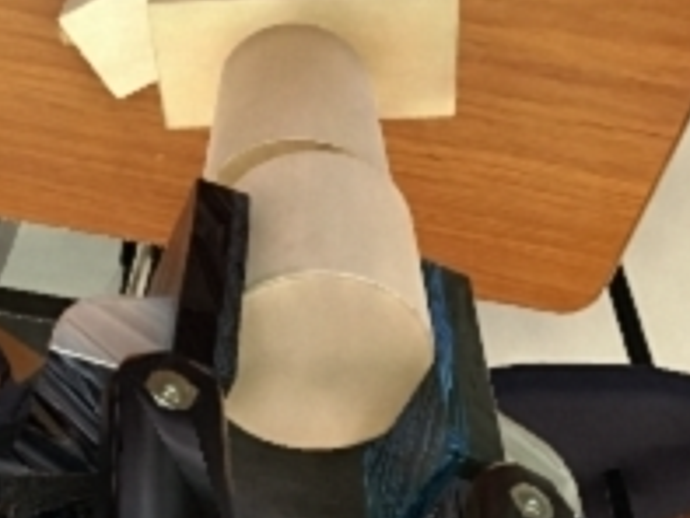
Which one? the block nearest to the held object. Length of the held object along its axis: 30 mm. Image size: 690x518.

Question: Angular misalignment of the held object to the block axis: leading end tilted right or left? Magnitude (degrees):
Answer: 2.1 deg left
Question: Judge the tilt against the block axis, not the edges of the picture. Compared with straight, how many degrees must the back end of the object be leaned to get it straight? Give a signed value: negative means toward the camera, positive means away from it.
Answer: +4.9°
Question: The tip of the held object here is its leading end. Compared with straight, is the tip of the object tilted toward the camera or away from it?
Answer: The tip is tilted 4.9° away from the camera.
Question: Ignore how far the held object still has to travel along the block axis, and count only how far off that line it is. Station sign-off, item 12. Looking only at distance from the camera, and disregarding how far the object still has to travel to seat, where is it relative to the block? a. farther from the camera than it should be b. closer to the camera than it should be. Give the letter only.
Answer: b
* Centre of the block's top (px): (297, 224)
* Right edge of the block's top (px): (398, 228)
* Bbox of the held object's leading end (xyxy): [214, 149, 411, 311]
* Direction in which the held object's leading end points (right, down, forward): [0.00, -0.55, 0.84]
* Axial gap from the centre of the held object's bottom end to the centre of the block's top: 9.7 mm
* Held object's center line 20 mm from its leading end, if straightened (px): (310, 328)
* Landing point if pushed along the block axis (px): (314, 195)
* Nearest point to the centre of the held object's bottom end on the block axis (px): (295, 263)
